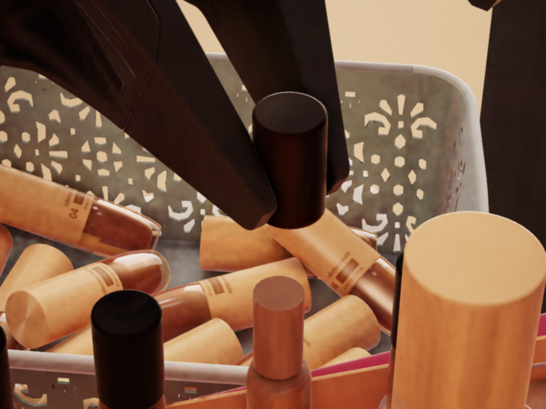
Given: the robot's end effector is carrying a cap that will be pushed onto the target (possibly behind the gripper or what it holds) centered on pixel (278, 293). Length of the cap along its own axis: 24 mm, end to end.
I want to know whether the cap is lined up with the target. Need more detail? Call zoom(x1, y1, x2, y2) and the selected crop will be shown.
zoom(190, 90, 470, 370)
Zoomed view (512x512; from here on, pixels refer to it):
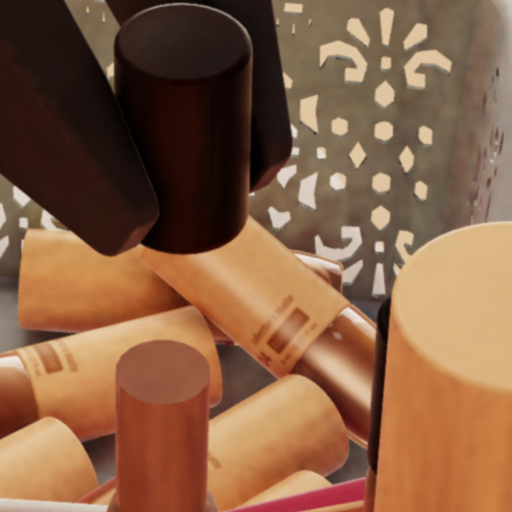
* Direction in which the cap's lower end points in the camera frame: [-0.01, 0.77, 0.64]
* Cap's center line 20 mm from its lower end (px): (186, 70)
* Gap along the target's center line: 22.4 mm
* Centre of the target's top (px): (162, 371)
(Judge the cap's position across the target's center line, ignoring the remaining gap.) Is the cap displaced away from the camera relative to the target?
Yes
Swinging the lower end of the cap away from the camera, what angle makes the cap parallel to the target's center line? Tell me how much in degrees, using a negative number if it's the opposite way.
-1
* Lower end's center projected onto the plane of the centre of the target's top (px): (179, 362)
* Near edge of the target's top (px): (162, 404)
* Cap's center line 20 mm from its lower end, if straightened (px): (184, 69)
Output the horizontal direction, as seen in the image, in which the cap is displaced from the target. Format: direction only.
right
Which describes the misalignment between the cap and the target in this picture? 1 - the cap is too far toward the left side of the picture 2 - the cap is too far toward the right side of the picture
2
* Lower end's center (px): (182, 214)
